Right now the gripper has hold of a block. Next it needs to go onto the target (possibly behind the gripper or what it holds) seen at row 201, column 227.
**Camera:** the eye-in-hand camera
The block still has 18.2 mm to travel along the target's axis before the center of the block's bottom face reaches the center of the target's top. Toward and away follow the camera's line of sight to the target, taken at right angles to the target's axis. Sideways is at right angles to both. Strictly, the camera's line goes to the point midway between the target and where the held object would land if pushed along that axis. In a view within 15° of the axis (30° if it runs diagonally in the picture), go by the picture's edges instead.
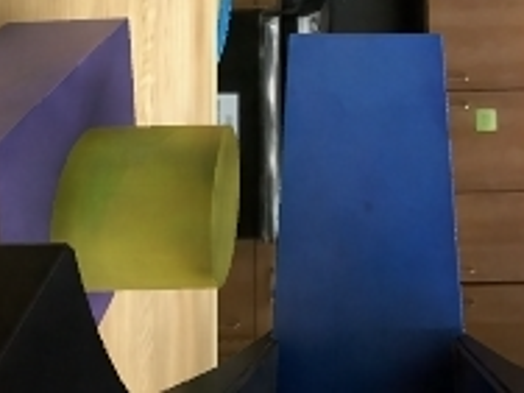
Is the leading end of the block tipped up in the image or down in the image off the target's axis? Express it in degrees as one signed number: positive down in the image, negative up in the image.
-1
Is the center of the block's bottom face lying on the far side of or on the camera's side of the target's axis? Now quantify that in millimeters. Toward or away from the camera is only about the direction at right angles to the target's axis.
Hard to tell from this view: probably between 19.0 mm to the camera's side and 3.0 mm to the camera's side. A closer look or another angle would help.
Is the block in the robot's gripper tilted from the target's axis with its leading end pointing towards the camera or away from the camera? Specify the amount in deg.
1° towards
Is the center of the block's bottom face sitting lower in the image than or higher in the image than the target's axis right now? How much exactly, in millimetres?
5.6 mm lower
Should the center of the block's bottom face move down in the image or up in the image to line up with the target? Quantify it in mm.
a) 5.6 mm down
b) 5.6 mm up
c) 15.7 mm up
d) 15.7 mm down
b
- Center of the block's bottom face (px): (293, 224)
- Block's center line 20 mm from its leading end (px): (372, 223)
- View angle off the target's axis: 79°
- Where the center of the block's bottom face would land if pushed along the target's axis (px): (221, 226)
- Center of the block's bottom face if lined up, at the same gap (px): (296, 199)
